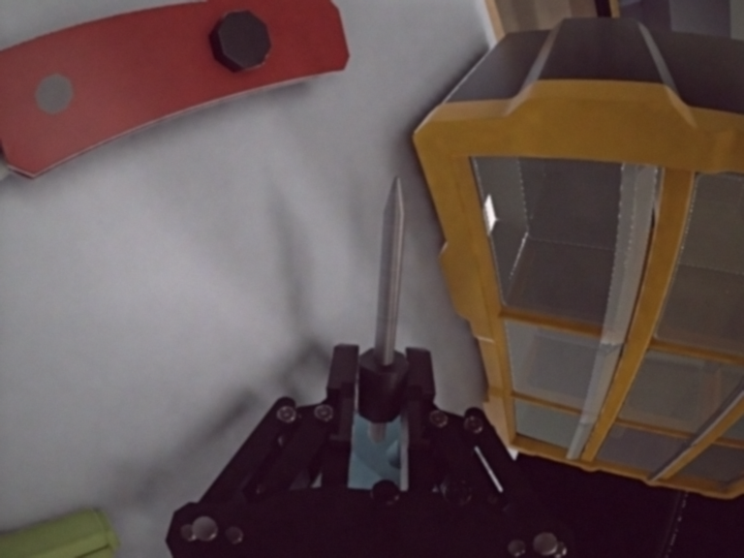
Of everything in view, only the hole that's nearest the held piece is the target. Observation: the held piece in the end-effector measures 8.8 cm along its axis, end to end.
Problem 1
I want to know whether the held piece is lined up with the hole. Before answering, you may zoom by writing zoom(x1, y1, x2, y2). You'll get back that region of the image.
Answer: zoom(220, 300, 470, 550)
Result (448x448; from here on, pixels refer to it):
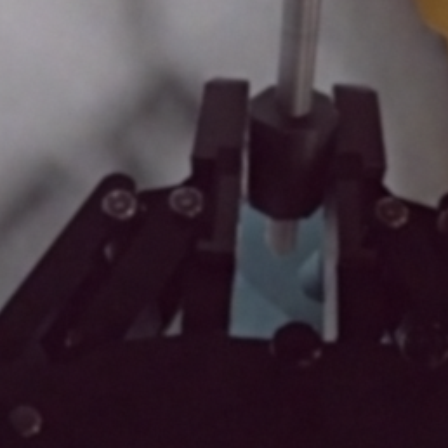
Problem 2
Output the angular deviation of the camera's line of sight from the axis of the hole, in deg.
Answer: 42 degrees
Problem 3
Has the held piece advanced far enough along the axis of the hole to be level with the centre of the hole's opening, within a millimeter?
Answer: No
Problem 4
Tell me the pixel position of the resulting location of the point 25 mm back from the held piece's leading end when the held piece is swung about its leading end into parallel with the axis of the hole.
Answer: [269, 151]
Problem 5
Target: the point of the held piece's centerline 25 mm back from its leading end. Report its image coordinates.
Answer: [289, 152]
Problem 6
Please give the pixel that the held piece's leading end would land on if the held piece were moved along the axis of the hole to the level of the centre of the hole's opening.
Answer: [284, 285]
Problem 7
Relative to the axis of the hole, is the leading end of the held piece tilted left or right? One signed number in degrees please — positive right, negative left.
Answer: -8
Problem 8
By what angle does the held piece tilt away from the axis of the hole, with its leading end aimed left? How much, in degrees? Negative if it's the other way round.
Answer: 8
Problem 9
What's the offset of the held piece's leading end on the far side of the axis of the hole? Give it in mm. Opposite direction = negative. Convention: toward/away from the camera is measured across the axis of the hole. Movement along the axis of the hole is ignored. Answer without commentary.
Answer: -1.7
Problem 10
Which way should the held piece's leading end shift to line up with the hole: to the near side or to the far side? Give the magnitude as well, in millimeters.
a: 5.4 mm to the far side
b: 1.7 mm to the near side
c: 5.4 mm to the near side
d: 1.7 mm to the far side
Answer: d
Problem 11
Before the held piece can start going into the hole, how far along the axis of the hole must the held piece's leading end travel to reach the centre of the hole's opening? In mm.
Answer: 10.4 mm
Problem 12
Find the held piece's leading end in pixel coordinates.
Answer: [280, 251]
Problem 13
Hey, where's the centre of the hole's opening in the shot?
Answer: [342, 275]
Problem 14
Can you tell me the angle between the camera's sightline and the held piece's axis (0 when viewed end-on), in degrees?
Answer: 44 degrees
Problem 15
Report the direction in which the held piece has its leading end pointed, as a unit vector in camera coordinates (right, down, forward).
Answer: [-0.05, 0.93, 0.37]
